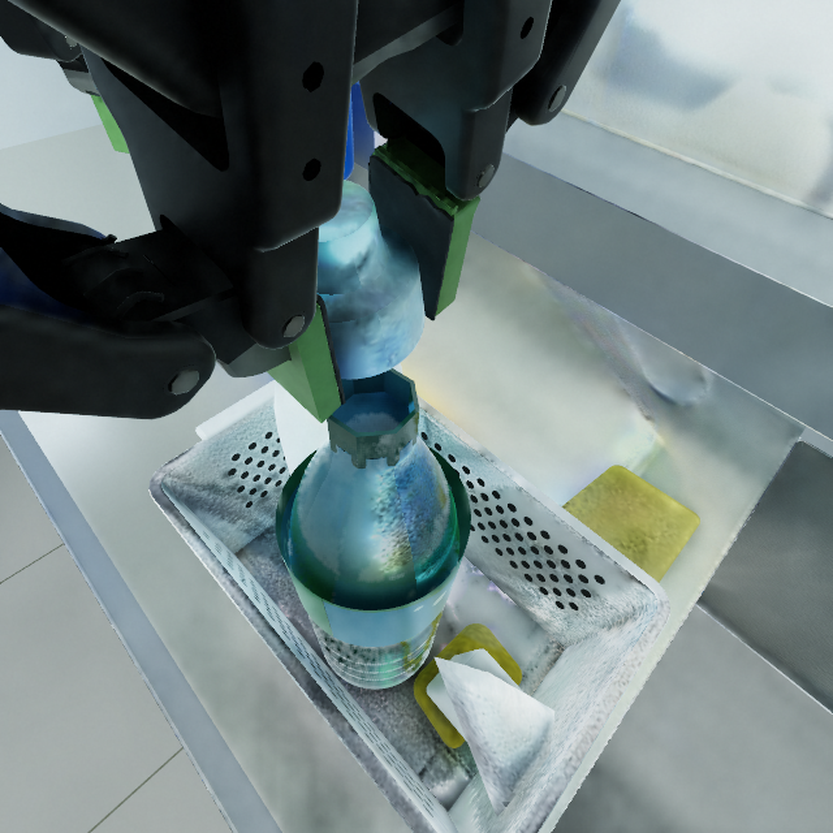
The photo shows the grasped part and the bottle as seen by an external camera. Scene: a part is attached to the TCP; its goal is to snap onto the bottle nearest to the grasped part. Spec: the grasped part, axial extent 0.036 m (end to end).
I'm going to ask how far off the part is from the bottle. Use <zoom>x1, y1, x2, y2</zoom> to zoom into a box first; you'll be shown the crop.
<zoom>140, 190, 520, 570</zoom>
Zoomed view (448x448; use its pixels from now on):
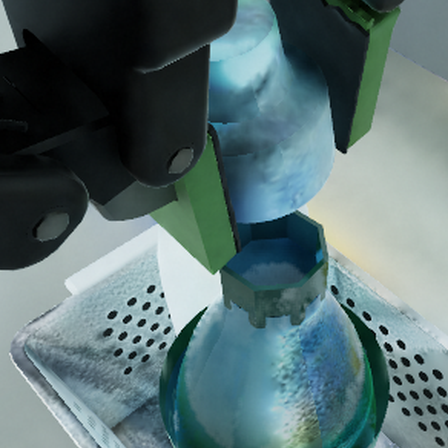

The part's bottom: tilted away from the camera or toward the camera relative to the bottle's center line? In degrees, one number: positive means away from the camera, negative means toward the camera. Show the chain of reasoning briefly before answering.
Bottom at (256, 160)
30 mm back along its center line: (225, 47)
If it were straight, that would be at (250, 33)
The difference has a component of 11.8 px toward the camera
At about 3.12 px/mm, that's 11.8 / 3.12 = 3.8 mm
Its tail end leans asin(3.8 / 30) = 7° that way, so its bottom points away from the camera
Final answer: +7

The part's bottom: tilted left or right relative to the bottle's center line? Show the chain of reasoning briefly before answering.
Bottom at (256, 160)
30 mm back along its center line: (225, 47)
If it were straight, that would be at (250, 33)
The difference has a component of 24.9 px left
At about 5.73 px/mm, that's 24.9 / 5.73 = 4.3 mm
Its tail end leans asin(4.3 / 30) = 8° that way, so its bottom points right
Final answer: right

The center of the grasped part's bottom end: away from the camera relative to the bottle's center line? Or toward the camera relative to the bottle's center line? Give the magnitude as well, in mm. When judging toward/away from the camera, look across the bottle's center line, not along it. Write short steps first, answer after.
Bottom at (256, 160), bottle at (272, 245)
Gap along the axis ≈ 26.1 mm
Pushed straight on, it lands at (260, 238)
Its miss has a component of 7.9 px away from the camera
Scale that way ≈ 3.0 px/mm
Offset = 7.9 / 3.0 = 2.6 mm
Final answer: away, 2.6 mm

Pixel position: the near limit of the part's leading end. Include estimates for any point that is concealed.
(259, 225)

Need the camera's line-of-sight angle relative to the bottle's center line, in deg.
40°

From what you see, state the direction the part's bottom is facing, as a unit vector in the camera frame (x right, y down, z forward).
[0.08, 0.50, 0.86]

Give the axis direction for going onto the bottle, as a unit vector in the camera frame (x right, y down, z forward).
[-0.06, 0.61, 0.79]
